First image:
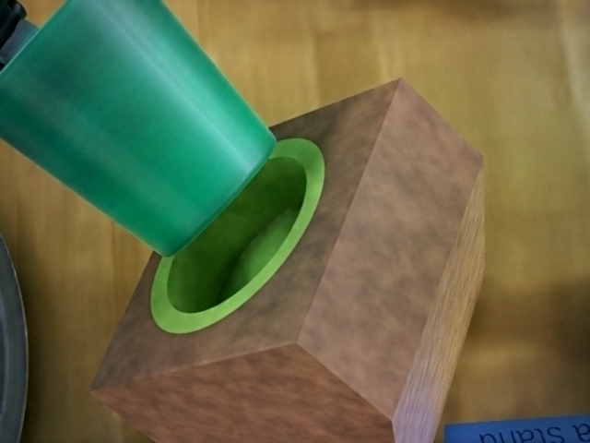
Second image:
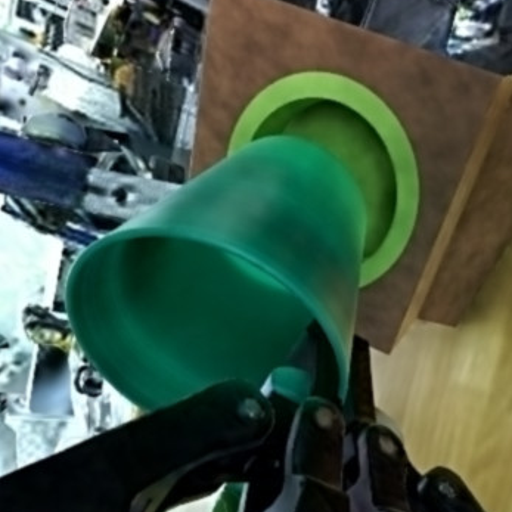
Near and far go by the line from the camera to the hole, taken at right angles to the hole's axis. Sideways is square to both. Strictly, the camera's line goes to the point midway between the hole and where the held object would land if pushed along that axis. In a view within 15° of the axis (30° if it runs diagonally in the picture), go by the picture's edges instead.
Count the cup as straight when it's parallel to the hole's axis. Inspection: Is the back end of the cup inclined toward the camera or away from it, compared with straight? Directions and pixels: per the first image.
The back end is inclined 20° away from the camera.
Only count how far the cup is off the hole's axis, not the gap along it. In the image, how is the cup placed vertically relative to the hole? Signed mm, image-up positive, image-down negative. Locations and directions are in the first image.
+5.9 mm
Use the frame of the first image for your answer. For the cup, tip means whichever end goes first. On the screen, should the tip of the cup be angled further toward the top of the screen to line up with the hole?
Yes
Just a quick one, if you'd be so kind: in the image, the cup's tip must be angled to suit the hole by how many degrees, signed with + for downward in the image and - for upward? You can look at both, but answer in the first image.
-3°
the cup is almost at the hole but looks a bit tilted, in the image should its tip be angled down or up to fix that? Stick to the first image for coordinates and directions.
its tip should be angled up.
